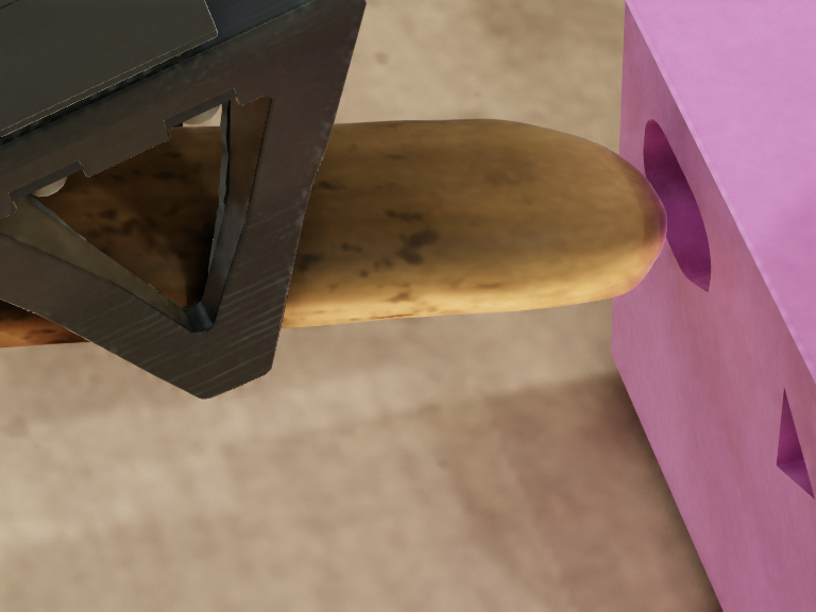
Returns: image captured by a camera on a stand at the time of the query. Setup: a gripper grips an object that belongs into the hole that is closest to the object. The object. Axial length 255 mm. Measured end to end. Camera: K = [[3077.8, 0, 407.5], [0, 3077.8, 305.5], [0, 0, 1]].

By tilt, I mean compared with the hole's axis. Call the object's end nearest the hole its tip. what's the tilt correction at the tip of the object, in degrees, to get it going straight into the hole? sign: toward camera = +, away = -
+14°
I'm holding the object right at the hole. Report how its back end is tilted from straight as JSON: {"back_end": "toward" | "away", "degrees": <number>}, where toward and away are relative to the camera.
{"back_end": "toward", "degrees": 14}
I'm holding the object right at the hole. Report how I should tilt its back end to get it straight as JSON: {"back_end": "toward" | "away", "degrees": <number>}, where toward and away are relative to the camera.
{"back_end": "away", "degrees": 14}
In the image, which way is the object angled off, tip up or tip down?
Tip down
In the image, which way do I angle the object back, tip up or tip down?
Tip up
